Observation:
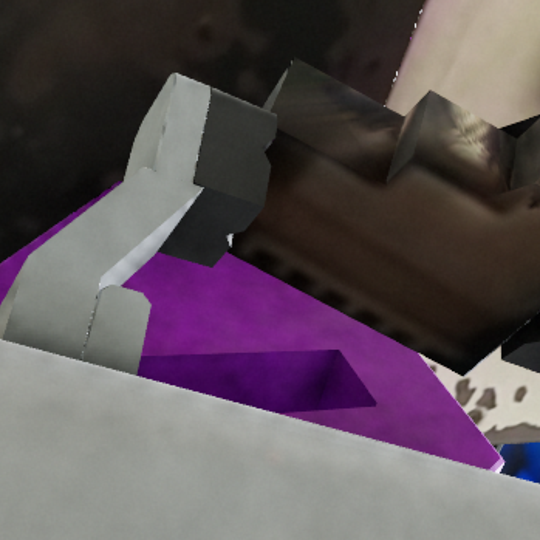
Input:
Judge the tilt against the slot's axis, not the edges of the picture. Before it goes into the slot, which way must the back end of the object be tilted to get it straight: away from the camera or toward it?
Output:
The back end must be tilted 18° away from the camera.
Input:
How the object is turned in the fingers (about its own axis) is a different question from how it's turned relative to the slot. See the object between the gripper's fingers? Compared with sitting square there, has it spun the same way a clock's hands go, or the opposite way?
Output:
It has spun the same way as a clock's hands, by 13°.
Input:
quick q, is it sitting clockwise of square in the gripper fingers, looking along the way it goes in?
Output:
yes
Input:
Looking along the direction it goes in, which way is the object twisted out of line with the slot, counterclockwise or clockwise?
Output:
It's twisted 31° clockwise out of line.
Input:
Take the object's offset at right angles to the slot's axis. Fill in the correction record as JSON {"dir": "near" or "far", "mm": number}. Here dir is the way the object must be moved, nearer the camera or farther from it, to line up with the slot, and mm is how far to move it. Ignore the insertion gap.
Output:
{"dir": "far", "mm": 5.0}
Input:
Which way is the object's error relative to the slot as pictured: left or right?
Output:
Right
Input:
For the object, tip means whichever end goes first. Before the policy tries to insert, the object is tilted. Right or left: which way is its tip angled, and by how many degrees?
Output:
Left, 14 degrees
